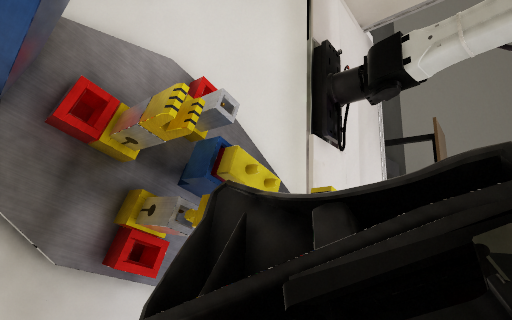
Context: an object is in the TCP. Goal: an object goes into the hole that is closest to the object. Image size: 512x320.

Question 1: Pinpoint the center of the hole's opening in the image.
(186, 217)

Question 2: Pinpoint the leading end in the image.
(192, 217)

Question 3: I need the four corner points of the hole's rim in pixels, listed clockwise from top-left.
(180, 205), (197, 213), (191, 228), (174, 220)

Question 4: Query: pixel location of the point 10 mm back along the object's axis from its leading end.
(201, 217)

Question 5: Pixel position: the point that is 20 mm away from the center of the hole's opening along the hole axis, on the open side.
(205, 218)

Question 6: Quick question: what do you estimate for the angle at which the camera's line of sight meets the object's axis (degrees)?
35 deg

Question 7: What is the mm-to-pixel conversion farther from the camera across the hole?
1.3

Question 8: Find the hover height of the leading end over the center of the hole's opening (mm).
3 mm

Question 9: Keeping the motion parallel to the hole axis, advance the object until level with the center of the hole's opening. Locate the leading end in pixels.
(189, 217)

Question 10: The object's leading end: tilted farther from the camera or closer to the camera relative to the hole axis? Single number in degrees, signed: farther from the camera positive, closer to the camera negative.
1

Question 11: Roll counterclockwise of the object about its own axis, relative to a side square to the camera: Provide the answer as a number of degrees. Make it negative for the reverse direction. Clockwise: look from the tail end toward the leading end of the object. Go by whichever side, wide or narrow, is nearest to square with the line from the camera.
-23

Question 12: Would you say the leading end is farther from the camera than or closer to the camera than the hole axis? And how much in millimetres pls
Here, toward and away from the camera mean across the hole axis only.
Farther, 2 mm

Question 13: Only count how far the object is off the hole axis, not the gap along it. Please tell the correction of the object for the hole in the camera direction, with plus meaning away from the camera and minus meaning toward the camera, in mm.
-2 mm
